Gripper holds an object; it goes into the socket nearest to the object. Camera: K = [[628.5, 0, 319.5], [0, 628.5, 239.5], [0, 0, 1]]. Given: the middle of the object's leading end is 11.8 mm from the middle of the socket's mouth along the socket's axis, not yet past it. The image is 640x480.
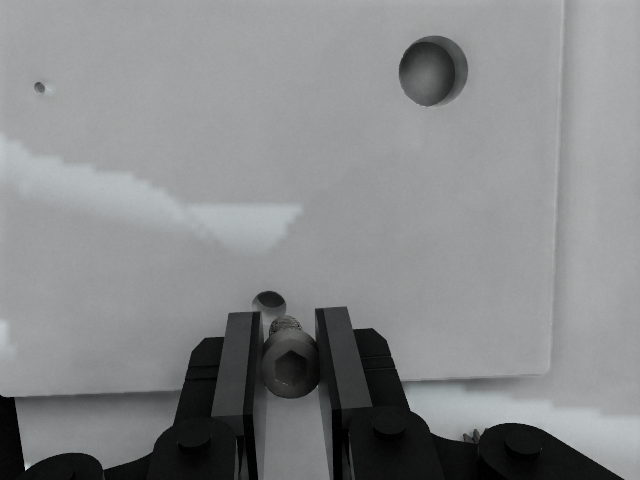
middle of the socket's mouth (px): x=268, y=307
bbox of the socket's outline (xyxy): [251, 291, 285, 324]
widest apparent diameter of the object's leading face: 34 px
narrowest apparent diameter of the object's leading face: 32 px
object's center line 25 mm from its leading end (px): x=291, y=364
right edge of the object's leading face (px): x=302, y=334
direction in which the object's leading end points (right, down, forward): [-0.10, -0.13, 0.99]
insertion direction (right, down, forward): [-0.01, -0.21, 0.98]
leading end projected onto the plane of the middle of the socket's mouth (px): x=287, y=315
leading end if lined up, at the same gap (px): x=265, y=323
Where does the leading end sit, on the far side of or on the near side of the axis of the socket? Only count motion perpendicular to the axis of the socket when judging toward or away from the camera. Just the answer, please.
far side
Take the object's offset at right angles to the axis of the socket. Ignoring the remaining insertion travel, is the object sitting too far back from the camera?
Yes.
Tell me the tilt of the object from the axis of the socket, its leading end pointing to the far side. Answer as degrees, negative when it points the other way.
6
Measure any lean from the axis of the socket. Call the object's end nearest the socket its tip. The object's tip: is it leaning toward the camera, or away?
away
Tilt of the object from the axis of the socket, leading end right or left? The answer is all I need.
left
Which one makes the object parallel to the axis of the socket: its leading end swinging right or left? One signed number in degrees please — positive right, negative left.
4
